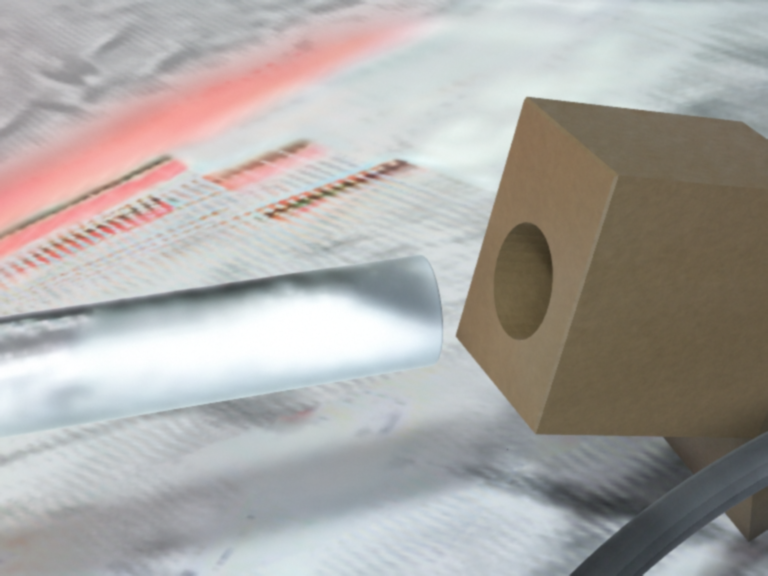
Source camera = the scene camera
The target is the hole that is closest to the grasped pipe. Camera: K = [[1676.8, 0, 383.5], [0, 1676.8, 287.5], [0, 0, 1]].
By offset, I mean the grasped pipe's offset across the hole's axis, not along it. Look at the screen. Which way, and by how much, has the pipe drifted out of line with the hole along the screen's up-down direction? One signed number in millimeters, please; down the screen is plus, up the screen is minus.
+7 mm
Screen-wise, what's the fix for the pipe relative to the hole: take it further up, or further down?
Take it further up on the screen.
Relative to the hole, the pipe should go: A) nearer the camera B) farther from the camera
A
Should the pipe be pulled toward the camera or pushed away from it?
pulled
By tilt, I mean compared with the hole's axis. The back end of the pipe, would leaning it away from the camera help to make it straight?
No
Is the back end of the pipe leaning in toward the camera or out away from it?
away
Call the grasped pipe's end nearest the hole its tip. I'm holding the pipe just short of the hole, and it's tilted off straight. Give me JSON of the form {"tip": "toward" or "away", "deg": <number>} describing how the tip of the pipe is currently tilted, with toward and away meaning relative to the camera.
{"tip": "toward", "deg": 8}
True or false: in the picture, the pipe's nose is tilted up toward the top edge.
True
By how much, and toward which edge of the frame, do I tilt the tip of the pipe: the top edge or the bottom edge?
11° toward the bottom edge
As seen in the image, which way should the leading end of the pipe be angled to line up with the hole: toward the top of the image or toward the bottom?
bottom
